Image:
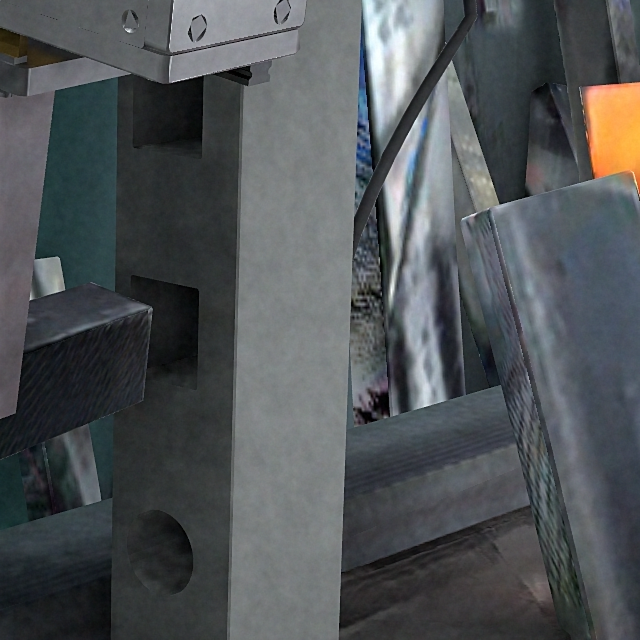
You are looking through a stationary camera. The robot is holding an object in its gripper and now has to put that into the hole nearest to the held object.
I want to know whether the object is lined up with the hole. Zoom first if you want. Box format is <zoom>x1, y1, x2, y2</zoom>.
<zoom>0, 190, 260, 450</zoom>
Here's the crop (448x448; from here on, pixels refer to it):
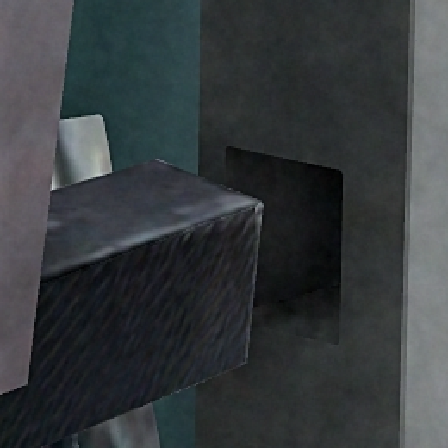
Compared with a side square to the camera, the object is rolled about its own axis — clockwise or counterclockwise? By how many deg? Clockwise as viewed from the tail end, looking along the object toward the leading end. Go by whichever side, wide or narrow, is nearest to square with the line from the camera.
Clockwise, 34°
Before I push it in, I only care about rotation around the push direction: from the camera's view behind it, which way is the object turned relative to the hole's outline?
Clockwise
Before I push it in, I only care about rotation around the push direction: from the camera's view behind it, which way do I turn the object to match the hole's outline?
Counterclockwise
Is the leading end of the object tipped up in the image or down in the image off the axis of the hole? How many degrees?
Up, 4°
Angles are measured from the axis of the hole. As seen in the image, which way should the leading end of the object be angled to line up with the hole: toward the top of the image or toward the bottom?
bottom
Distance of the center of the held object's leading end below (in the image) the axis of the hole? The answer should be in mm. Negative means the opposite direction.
-1
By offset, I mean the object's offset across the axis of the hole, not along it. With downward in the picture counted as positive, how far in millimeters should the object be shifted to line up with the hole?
+1 mm
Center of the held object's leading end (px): (203, 260)
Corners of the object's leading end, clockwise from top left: (159, 155), (265, 201), (248, 365), (144, 317)
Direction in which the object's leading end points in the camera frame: [0.61, -0.23, 0.76]
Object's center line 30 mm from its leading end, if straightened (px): (63, 295)
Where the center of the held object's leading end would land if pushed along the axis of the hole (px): (282, 240)
